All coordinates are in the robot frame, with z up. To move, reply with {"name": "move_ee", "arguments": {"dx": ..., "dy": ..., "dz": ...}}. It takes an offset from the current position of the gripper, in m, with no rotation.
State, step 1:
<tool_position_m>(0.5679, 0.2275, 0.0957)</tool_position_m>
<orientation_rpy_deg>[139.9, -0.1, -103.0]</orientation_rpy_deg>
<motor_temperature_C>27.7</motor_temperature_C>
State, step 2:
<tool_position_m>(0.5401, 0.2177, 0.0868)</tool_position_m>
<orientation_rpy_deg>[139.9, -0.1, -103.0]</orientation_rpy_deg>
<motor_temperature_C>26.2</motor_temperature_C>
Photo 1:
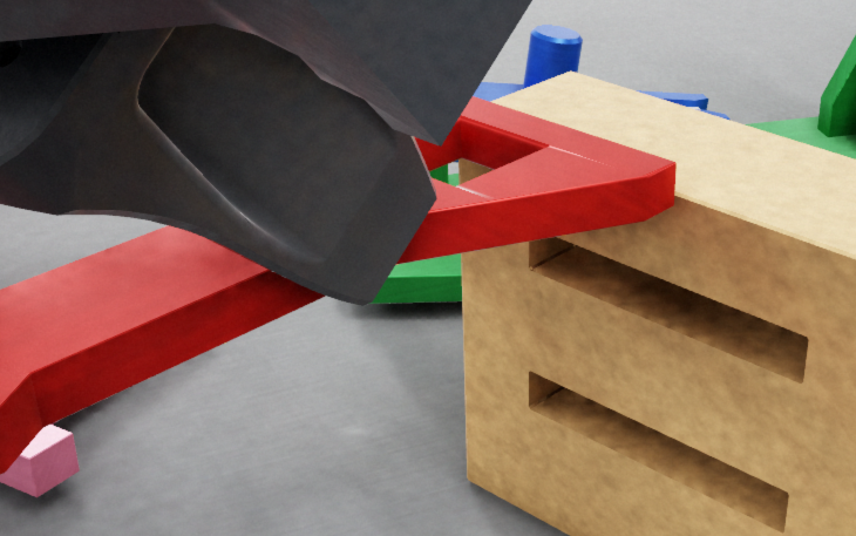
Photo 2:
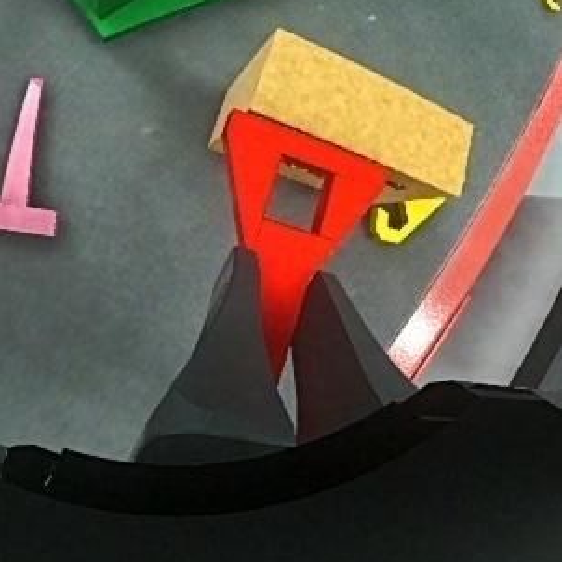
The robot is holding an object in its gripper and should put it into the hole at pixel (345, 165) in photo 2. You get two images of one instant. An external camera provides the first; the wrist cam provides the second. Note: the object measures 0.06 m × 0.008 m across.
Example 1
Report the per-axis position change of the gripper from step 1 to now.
(-0.0278, -0.0098, -0.0089)
